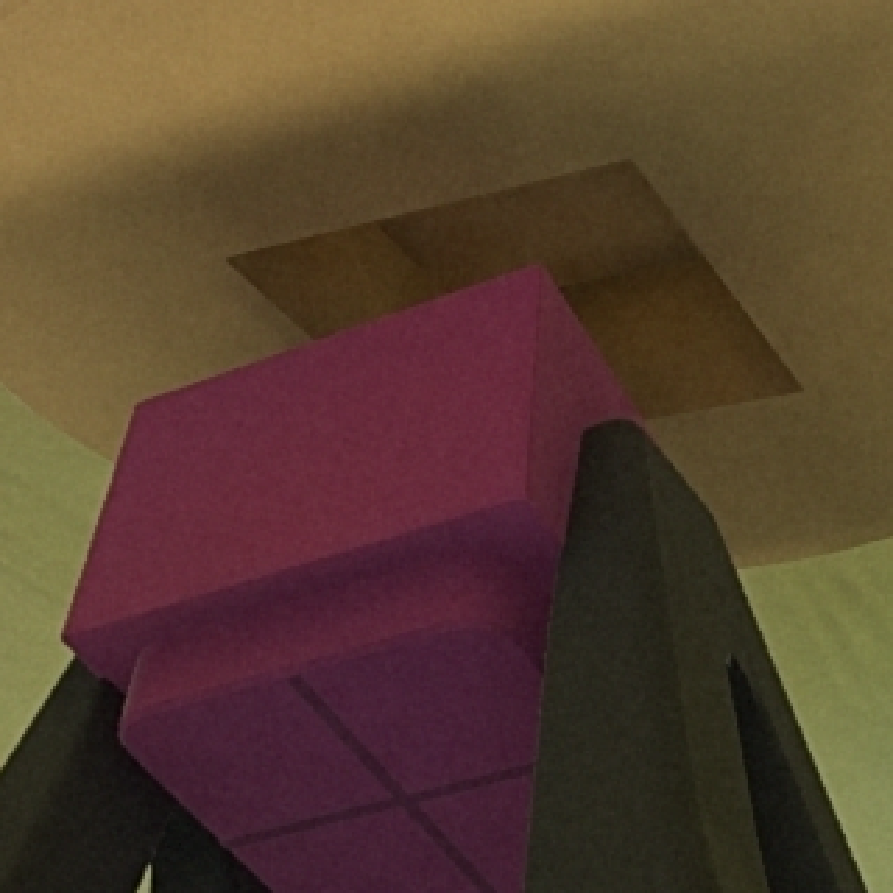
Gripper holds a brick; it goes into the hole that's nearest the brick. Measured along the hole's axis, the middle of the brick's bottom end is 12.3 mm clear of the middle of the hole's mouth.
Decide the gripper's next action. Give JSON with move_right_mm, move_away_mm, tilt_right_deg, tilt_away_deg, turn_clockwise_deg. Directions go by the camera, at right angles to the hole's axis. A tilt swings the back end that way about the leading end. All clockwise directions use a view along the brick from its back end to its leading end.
{"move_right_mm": 4.9, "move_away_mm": -2.1, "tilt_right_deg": 0, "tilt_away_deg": 15, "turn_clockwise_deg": 0}
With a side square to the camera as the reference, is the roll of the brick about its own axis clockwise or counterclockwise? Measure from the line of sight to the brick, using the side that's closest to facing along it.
counterclockwise
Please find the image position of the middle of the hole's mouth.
(523, 327)
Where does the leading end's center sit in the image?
(440, 484)
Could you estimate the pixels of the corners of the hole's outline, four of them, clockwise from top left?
(222, 258), (631, 158), (805, 391), (442, 456)
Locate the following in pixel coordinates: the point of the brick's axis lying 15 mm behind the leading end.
(420, 665)
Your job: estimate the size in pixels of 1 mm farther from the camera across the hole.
6.9
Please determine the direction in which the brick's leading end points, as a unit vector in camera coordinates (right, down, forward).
[0.05, -0.57, 0.82]
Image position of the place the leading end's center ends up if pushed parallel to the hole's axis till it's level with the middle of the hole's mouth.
(457, 335)
